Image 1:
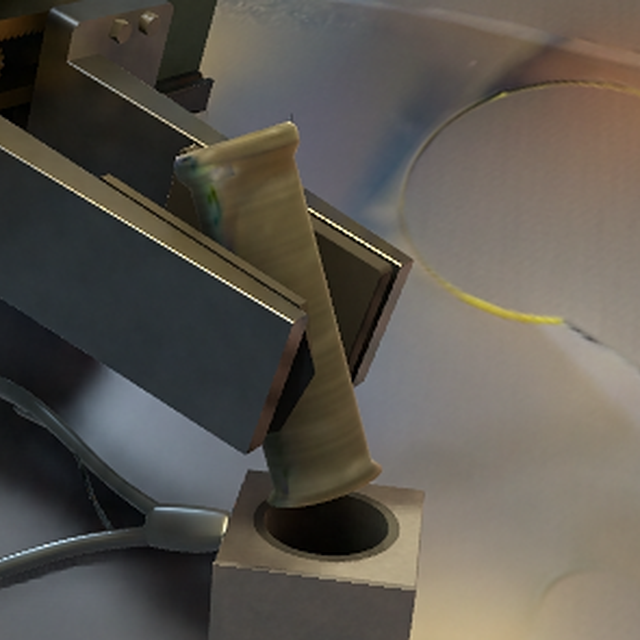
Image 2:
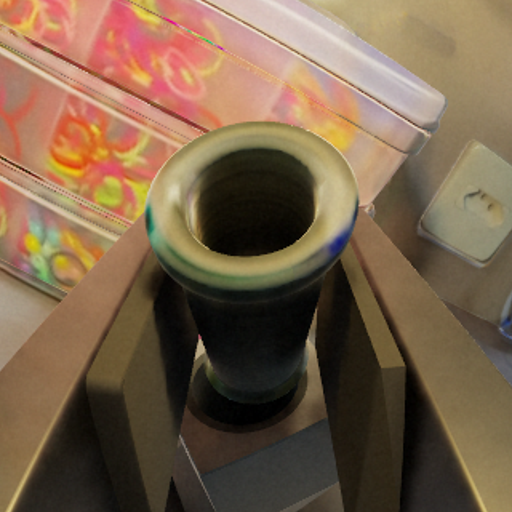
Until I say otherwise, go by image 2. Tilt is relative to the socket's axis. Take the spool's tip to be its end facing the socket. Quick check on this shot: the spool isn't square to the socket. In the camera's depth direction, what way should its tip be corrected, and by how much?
Toward the camera, 23°
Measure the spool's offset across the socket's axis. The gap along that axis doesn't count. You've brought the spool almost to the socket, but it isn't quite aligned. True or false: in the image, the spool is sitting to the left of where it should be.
False
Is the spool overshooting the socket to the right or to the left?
right
